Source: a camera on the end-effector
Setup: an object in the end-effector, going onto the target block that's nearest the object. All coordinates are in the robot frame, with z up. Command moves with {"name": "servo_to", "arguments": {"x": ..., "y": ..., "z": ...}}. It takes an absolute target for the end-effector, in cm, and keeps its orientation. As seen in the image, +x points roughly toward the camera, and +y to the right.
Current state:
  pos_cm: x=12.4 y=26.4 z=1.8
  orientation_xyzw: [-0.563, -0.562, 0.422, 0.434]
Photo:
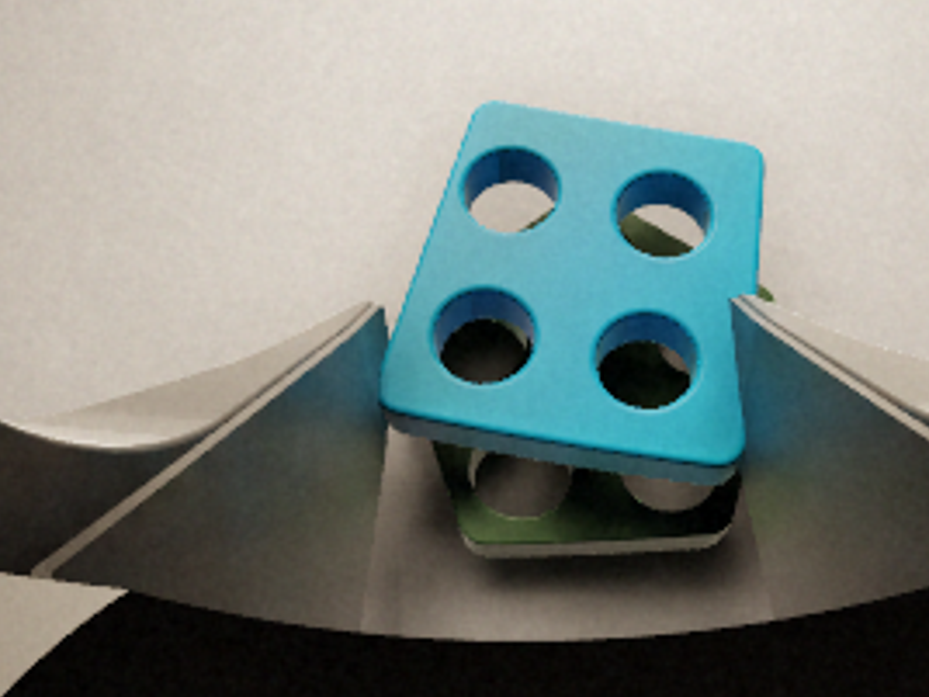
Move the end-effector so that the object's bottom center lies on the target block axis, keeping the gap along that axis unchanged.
{"name": "servo_to", "arguments": {"x": 13.2, "y": 26.5, "z": 1.8}}

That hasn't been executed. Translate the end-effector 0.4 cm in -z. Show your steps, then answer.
Now at x=12.4 y=26.4 z=1.8
Move by x=0.0 y=0.0 z=-0.4
x: 12.4 + 0.0 = 12.4
y: 26.4 + 0.0 = 26.4
z: 1.8 - 0.4 = 1.4
So: {"name": "servo_to", "arguments": {"x": 12.4, "y": 26.4, "z": 1.4}}

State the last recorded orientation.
[-0.563, -0.562, 0.422, 0.434]
